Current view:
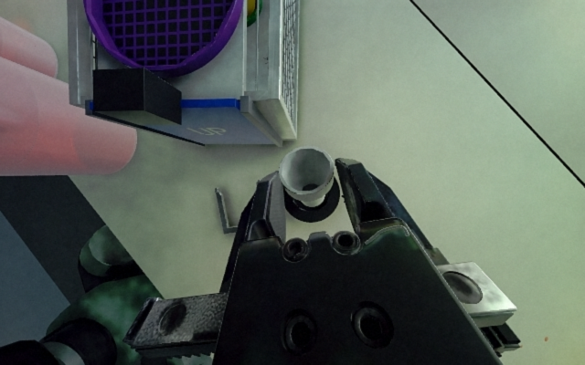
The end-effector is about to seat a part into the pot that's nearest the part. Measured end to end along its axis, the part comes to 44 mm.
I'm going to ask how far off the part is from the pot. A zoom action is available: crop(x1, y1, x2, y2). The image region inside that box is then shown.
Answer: crop(260, 160, 360, 260)
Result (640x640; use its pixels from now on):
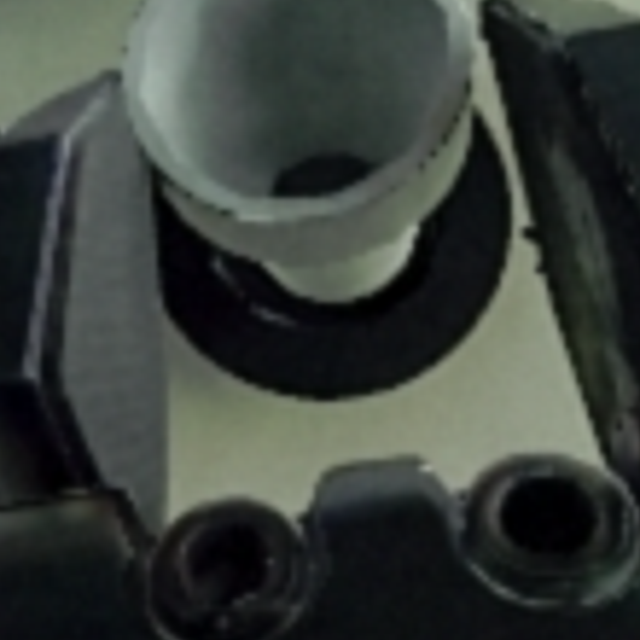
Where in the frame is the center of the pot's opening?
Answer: (321, 215)
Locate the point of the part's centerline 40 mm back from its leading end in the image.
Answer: (297, 76)
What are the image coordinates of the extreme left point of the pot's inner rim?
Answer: (207, 214)
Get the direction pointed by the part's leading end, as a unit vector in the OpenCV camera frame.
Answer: [0.18, 0.42, 0.89]
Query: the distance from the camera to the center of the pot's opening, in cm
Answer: 15.6 cm
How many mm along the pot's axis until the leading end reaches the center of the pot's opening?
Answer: Can't tell exactly when looking along the axis: about 0 to 11 mm. A side view would help.
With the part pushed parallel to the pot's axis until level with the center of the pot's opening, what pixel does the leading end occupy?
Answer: (333, 219)
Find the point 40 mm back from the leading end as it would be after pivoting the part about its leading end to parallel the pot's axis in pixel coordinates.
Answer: (335, 269)
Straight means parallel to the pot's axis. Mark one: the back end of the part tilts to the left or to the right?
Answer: left
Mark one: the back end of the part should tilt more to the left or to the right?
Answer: right
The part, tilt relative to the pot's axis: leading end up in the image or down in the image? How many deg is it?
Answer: Down, 27°
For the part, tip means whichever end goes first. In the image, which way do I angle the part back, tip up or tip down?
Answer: Tip up
